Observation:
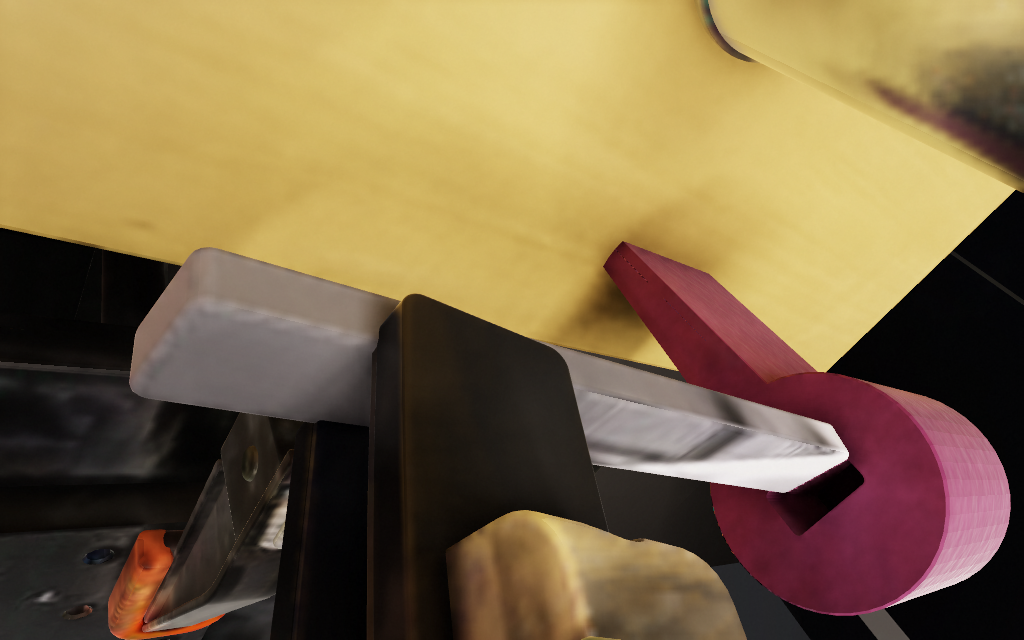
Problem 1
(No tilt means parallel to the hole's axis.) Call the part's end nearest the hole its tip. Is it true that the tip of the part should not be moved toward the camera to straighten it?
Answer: Yes

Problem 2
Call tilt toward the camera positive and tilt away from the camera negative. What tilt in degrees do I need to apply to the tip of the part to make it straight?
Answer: -2°

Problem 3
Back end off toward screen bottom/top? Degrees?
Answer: Toward screen top, 5°

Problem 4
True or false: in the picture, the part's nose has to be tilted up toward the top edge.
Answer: True

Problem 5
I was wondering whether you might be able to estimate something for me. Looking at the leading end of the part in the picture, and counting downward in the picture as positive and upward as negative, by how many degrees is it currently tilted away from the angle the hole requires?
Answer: +5°

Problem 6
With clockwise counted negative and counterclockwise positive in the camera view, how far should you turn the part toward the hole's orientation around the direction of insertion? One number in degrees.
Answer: +10°

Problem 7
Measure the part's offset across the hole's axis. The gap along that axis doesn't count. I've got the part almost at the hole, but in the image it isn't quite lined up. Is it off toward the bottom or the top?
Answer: top

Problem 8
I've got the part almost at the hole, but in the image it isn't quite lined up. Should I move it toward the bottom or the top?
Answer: bottom

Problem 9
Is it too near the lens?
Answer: Yes

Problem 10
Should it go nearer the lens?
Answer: No
